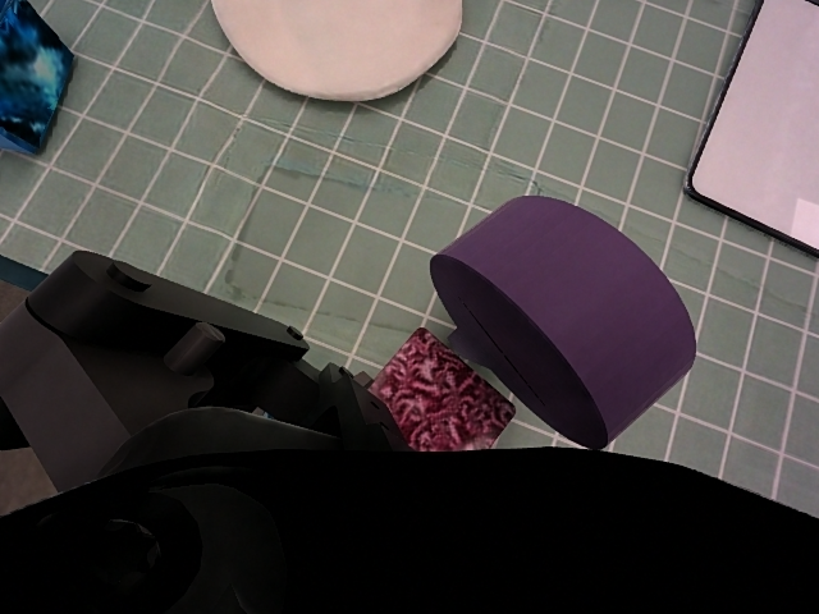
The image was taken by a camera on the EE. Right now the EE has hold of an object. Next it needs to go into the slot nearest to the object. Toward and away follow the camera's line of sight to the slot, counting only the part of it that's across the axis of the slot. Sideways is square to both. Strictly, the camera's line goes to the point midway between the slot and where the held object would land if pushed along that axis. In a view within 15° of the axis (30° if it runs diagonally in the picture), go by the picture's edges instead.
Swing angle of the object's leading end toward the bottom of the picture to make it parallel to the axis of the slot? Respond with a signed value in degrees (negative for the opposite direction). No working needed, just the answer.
11
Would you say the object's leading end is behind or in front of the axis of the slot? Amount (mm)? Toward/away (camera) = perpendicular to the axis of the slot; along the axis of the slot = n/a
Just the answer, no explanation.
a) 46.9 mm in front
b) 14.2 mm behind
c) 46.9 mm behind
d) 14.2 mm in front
b
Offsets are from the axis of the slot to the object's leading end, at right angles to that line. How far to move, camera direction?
14.2 mm toward the camera.
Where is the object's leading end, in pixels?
(469, 366)
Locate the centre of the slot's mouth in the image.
(499, 349)
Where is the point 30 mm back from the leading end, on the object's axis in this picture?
(424, 420)
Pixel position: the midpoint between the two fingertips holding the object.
(406, 444)
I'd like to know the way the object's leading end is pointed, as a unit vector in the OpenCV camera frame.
[0.65, -0.75, 0.12]
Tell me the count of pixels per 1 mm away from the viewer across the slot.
0.6
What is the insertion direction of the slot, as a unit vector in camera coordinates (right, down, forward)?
[0.79, -0.60, 0.11]
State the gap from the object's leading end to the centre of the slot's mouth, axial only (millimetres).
11.6 mm
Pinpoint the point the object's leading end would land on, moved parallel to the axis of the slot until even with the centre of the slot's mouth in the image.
(489, 349)
